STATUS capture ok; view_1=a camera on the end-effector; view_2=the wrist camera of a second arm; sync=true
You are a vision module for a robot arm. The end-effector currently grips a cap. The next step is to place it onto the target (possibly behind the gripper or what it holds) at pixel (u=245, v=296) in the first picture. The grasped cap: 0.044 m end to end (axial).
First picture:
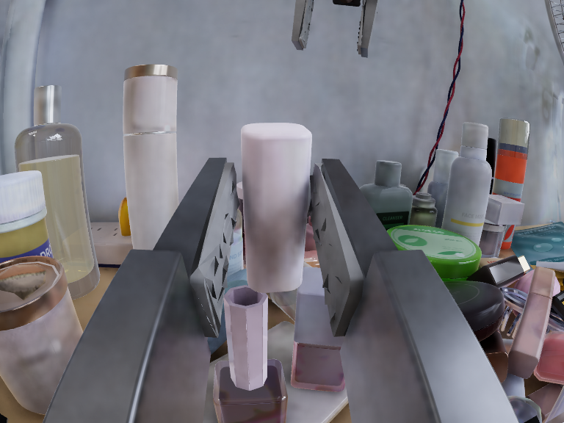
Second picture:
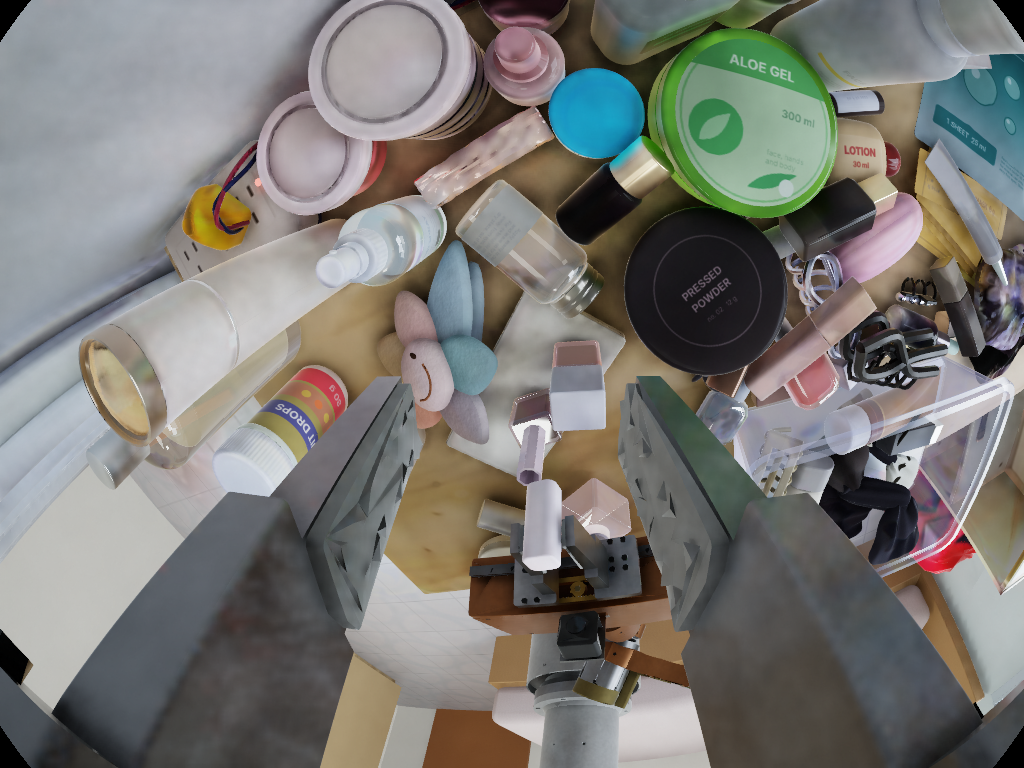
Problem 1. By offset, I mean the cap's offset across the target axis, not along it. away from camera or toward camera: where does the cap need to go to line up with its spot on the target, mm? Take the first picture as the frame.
away from camera, 2 mm
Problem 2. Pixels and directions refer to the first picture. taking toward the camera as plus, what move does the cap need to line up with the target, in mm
-2 mm
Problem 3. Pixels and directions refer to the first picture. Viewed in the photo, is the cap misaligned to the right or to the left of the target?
Right
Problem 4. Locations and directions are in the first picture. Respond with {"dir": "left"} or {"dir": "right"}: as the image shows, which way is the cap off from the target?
{"dir": "right"}
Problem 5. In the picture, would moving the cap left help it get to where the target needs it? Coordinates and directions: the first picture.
Yes
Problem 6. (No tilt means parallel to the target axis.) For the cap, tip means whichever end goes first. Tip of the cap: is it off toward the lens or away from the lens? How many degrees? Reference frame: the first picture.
Away from the lens, 11°
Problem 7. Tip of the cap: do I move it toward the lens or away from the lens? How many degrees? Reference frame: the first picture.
Toward the lens, 11°
